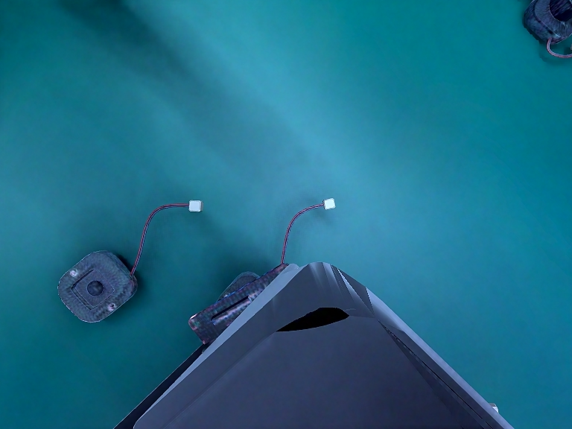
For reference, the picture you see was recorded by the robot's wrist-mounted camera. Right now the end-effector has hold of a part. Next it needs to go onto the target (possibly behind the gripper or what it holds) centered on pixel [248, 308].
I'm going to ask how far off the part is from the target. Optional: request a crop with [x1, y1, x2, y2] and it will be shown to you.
[130, 170, 370, 410]
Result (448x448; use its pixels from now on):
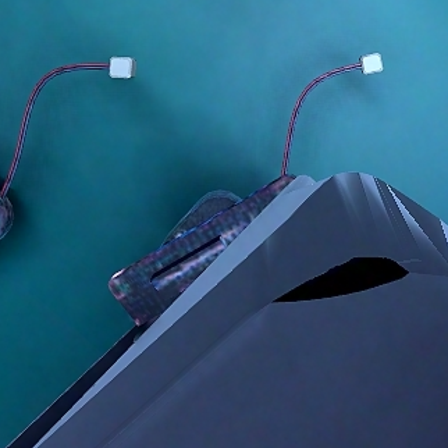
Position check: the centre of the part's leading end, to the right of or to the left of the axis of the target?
right
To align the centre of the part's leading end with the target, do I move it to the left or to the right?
left
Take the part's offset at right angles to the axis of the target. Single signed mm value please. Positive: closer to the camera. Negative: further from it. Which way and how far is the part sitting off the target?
0.9
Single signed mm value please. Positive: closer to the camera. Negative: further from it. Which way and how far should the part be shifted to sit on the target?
-0.9
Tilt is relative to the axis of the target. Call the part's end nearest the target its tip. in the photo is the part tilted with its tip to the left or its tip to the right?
right
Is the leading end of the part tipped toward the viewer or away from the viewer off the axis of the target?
toward
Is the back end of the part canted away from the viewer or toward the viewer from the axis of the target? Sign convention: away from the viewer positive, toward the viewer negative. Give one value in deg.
12
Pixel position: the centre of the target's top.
(219, 258)
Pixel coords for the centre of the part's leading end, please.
(258, 306)
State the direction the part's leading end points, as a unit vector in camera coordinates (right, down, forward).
[-0.01, -0.22, 0.98]
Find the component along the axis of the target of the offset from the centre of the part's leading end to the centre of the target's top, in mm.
27.2
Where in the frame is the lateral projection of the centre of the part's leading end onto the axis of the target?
(212, 311)
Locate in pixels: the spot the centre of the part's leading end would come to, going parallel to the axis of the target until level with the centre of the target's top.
(255, 255)
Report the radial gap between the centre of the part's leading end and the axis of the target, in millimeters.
8.0
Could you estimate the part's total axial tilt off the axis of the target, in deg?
12
